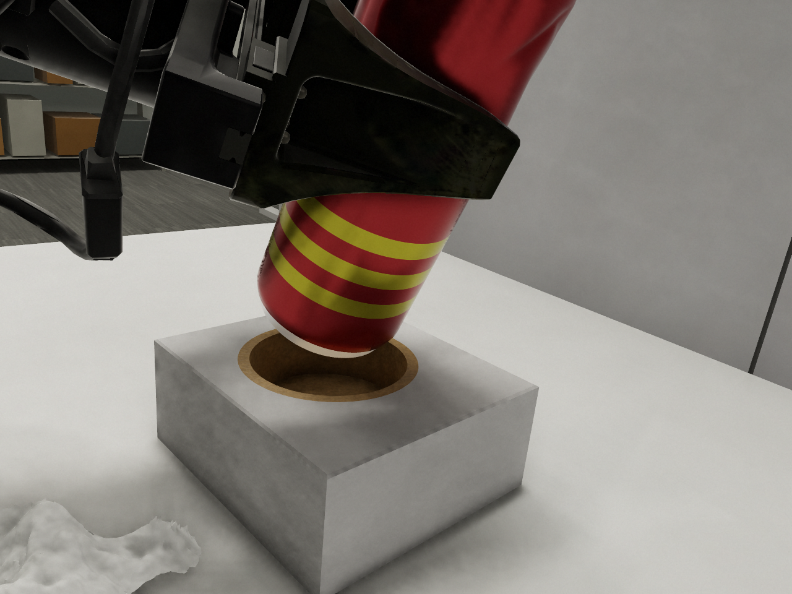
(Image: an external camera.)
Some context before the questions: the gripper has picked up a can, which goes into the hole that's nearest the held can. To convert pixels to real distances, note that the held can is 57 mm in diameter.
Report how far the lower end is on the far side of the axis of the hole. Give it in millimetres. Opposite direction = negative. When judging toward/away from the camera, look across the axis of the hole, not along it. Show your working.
Lower end at [322, 314], hole at [329, 358]
Gap along the axis ≈ 12.3 mm
Pushed straight in, it lands at [320, 343]
Its miss has a component of 14.2 px further from the camera
Scale that way ≈ 1.1 px/mm
Offset = 14.2 / 1.1 = 12.9 mm
Answer: 12.9
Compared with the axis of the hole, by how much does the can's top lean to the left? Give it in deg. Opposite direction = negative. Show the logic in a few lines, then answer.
Lower end at [322, 314]
50 mm back along its center line: [371, 207]
If it were straight, that would be at [329, 185]
The difference has a component of 41.7 px to the right
At about 2.85 px/mm, that's 41.7 / 2.85 = 14.6 mm
Its top leans asin(14.6 / 50) = 17° that way, so its lower end points to the left
Answer: -17
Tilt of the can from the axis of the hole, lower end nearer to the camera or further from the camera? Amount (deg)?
16° further
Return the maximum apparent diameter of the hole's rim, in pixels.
158
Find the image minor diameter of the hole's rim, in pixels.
68
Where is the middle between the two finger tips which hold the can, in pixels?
[480, 121]
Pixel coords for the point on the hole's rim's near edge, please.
[327, 395]
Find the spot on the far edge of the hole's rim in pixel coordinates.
[330, 327]
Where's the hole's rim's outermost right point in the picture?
[407, 361]
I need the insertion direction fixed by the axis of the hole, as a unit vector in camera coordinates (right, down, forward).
[-0.09, 0.94, 0.34]
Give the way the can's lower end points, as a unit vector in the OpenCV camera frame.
[-0.39, 0.75, 0.53]
